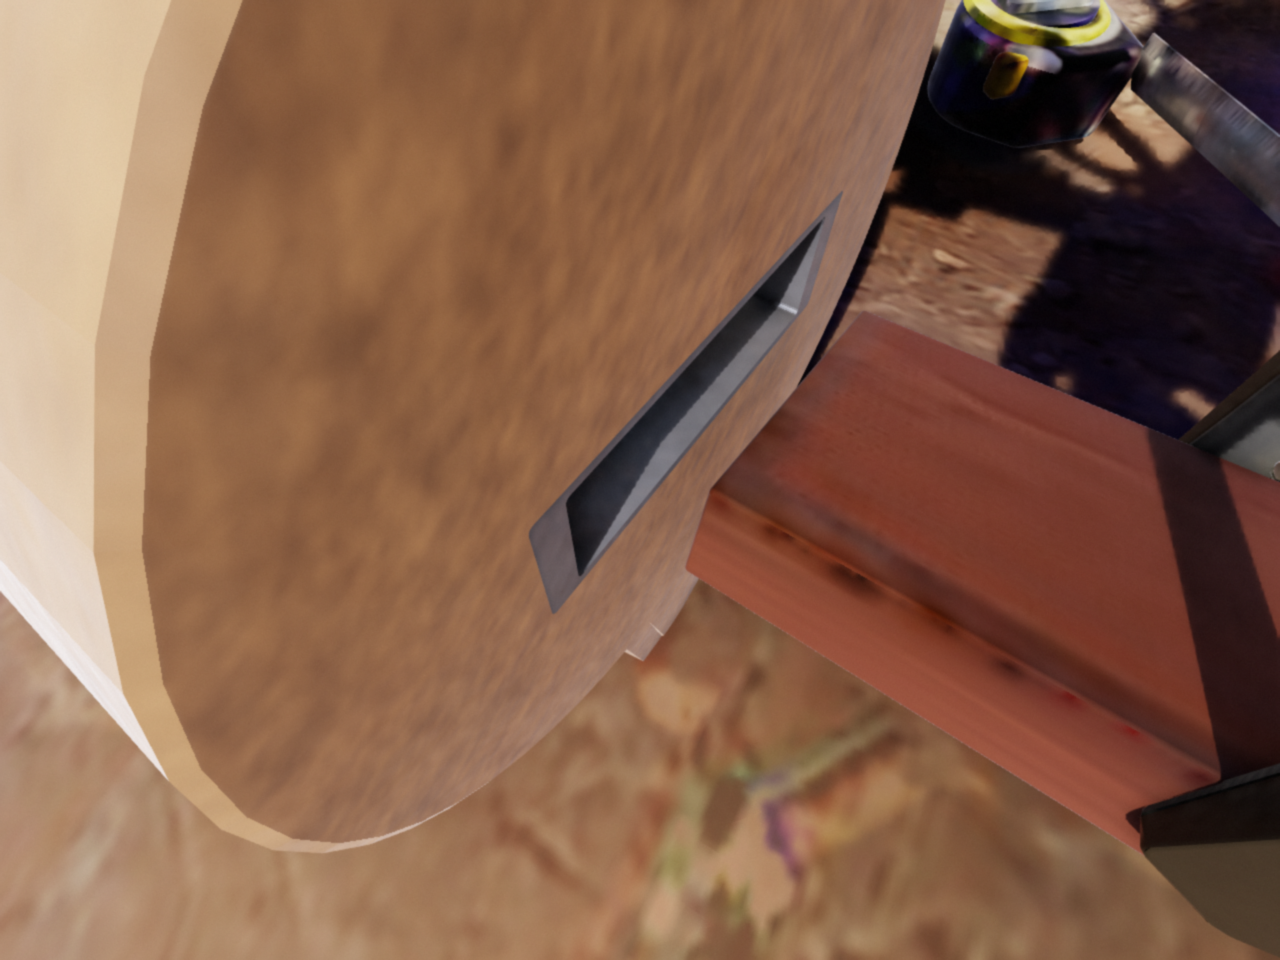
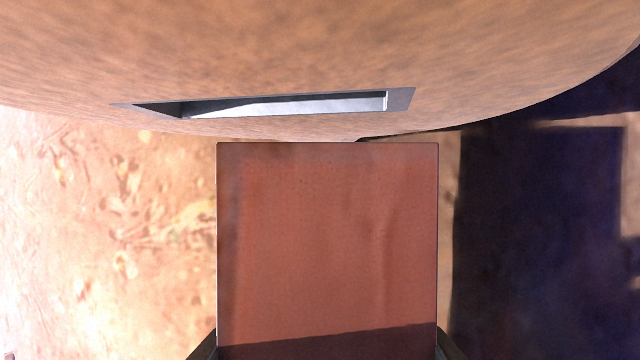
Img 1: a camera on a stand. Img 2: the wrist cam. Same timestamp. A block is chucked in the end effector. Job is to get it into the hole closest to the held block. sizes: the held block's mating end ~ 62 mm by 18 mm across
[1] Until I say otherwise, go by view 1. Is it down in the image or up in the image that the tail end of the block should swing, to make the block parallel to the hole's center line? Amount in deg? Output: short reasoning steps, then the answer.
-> Leading end at (784, 422)
50 mm back along its center line: (1096, 578)
If it were straight, that would be at (1097, 578)
The difference has a component of 0.3 px down in the image
At about 7.19 px/mm, that's 0.3 / 7.19 = 0.0 mm
Its tail end leans asin(0.0 / 50) = 0° that way
Answer: 0°
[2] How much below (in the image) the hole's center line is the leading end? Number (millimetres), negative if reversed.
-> 0.8
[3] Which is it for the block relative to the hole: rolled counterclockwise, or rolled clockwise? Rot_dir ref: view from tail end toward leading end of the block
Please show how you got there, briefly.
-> Across its leading end, its midline runs from (768, 459) to (801, 379)
Matched to the hole, that would run from (773, 453) to (797, 385)
So it's rolled about 11° clockwise
Answer: Clockwise
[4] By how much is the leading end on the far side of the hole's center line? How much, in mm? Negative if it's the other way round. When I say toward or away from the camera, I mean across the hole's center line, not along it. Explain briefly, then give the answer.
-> View 1: leading end at (784, 422), hole at (713, 381)
View 2: leading end at (326, 144), hole at (262, 107)
Let g be the gap along the axis, d the offset away from view 1's camera, and s the offset downward in view 1
s ≈ 0.8 mm
In view 1 it looks 14.0 mm out along the axis: 0.96 g + 0.28 d = 14.0
In view 2 it looks 19.2 mm across the axis (right is positive): 0.9 d - 0.43 s = 19.2
Solving: g = 8.2 mm, d = 21.7 mm
Answer: 21.7
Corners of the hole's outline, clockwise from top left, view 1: (826, 214), (797, 313), (579, 578), (565, 500)
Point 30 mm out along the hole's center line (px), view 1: (921, 484)
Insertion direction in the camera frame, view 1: [-0.82, -0.48, 0.31]
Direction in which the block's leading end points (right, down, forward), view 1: [-0.82, -0.48, 0.31]
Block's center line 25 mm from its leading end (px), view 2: (326, 226)
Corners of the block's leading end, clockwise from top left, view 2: (214, 141), (440, 141), (418, 147), (234, 147)
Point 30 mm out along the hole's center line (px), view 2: (262, 223)
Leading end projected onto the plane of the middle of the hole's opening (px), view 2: (326, 118)
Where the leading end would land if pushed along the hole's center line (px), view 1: (742, 401)
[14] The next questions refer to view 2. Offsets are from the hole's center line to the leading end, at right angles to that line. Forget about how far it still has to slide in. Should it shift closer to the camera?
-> Yes
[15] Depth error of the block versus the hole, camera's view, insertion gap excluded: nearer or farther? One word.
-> farther
